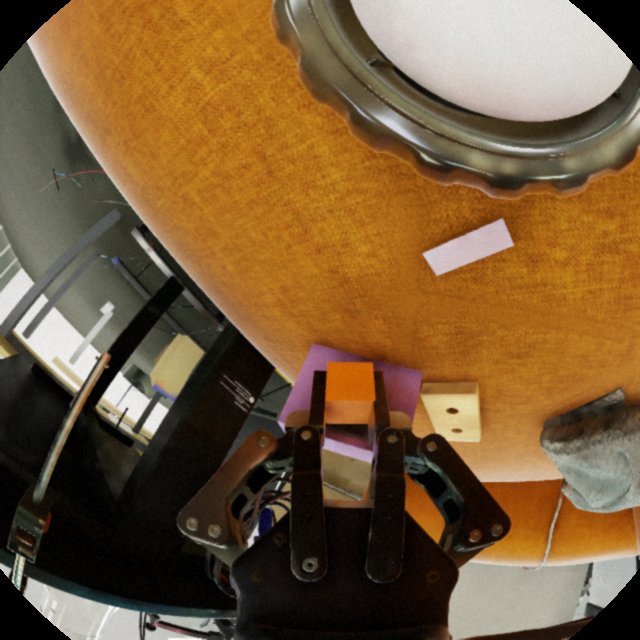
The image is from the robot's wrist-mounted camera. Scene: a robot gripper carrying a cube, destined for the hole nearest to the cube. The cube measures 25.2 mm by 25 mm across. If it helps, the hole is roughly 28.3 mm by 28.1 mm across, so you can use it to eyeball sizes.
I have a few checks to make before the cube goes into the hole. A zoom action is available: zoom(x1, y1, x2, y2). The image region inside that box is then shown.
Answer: zoom(300, 340, 410, 450)
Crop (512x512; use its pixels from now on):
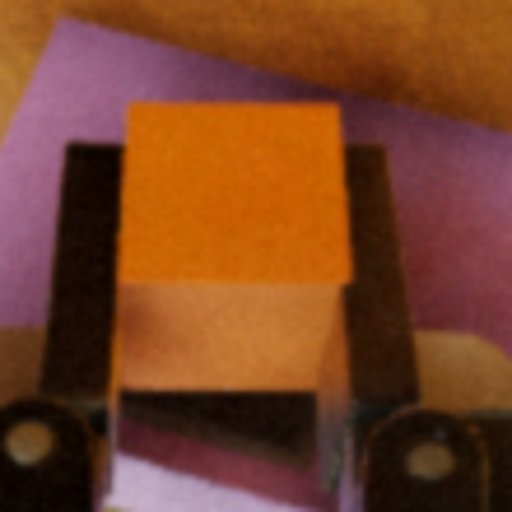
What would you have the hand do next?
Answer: Tilt the cube's tail end 10 degrees toward the camera, pivoting on its leading end. Turn it 17 degrees clockwise, as seen from its tail end. Then slide it straight in.
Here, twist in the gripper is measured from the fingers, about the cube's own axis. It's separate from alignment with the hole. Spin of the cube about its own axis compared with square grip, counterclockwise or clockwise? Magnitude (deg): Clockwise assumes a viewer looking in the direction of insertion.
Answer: 0 degrees
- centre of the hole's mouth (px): (223, 322)
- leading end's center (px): (226, 304)
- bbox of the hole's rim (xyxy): [85, 201, 355, 450]
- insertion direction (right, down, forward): [0.07, 0.63, 0.77]
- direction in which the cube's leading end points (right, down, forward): [0.04, 0.75, 0.66]
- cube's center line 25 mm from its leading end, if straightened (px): (231, 222)
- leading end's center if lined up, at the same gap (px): (224, 307)
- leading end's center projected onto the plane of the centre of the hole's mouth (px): (225, 319)
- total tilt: 10 degrees
